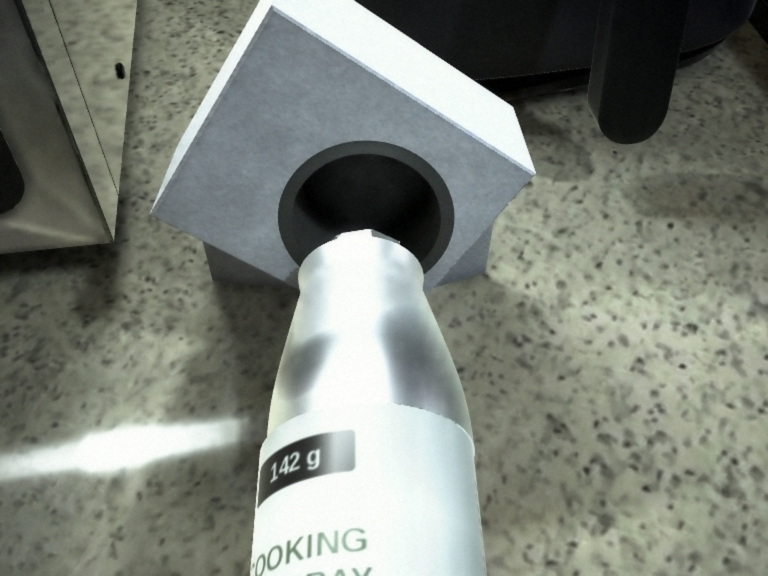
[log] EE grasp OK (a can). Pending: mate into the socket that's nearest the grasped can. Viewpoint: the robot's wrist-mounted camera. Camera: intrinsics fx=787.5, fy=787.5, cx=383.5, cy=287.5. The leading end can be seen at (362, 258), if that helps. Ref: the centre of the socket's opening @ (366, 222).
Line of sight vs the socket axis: 33 degrees
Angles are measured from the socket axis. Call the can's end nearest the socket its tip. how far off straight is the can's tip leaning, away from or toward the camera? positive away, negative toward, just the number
-13°
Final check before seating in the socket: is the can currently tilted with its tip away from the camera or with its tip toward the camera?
It is tilted with its tip 13° toward the camera.
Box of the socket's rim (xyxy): [291, 154, 440, 282]
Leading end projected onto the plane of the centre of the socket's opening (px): (362, 237)
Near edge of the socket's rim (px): (366, 153)
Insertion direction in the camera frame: [-0.02, -0.61, 0.79]
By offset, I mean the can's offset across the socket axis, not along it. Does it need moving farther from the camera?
No.
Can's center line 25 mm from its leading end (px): (363, 323)
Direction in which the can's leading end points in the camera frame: [-0.03, -0.77, 0.64]
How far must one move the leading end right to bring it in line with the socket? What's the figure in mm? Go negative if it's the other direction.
1
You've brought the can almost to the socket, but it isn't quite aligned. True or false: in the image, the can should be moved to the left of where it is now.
False
